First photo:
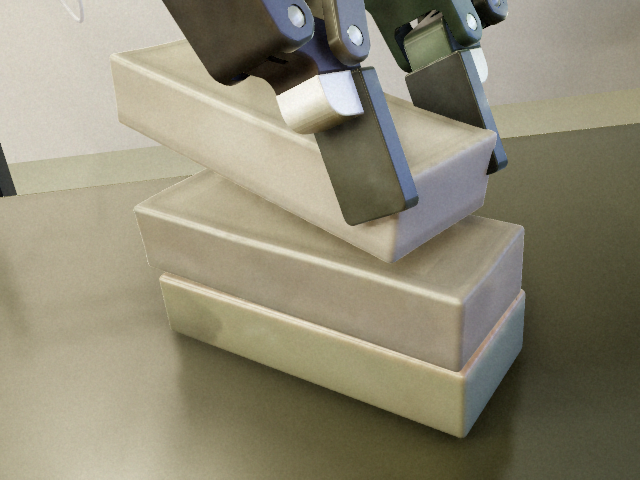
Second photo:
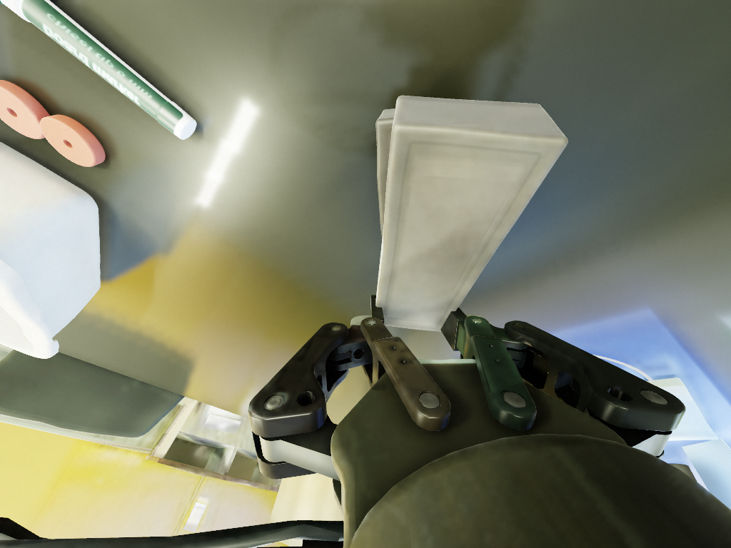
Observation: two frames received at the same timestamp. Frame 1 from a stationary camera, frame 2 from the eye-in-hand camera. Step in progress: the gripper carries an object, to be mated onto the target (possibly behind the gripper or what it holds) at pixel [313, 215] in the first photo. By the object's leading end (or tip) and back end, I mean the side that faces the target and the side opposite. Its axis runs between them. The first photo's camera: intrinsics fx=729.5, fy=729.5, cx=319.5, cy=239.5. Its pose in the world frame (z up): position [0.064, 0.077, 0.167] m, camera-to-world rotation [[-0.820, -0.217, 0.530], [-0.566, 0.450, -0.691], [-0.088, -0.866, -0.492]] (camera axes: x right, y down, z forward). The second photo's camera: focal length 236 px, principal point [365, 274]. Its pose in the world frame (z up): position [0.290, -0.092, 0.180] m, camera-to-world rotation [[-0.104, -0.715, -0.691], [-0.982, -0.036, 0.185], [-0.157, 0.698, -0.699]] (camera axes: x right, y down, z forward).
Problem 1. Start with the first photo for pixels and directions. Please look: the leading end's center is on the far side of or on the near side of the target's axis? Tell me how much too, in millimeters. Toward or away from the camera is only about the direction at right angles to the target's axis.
9.9 mm to the far side

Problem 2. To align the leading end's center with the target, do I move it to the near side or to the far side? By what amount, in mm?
9.9 mm to the near side

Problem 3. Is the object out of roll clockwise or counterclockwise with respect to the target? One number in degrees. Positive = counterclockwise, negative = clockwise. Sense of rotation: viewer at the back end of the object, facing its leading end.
-8

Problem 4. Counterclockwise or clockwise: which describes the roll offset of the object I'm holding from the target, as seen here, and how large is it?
Clockwise, 8°.

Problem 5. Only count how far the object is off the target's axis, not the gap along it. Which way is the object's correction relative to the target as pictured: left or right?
Right

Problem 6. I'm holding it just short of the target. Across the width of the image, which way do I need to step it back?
To the right.

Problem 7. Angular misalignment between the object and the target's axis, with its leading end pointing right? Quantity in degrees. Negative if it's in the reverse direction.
-7

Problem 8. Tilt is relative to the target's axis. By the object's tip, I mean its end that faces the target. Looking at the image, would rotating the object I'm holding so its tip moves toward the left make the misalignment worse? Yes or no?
Yes

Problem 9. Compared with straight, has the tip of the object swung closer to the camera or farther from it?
farther

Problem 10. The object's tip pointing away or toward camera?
away
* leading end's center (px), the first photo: [285, 162]
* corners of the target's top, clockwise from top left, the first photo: [128, 208], [217, 158], [526, 223], [459, 302]
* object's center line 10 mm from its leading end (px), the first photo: [286, 135]
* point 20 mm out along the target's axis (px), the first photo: [307, 161]
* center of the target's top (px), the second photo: [418, 236]
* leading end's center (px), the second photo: [426, 236]
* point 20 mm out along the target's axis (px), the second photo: [418, 257]
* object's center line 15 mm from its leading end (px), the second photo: [427, 257]
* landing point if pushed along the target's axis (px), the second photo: [425, 220]
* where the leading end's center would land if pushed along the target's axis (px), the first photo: [291, 204]

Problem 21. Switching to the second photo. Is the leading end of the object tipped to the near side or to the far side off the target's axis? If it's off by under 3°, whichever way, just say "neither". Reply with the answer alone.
near side

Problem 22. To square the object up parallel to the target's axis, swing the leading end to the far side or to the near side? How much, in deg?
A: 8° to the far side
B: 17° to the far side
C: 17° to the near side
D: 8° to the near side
A
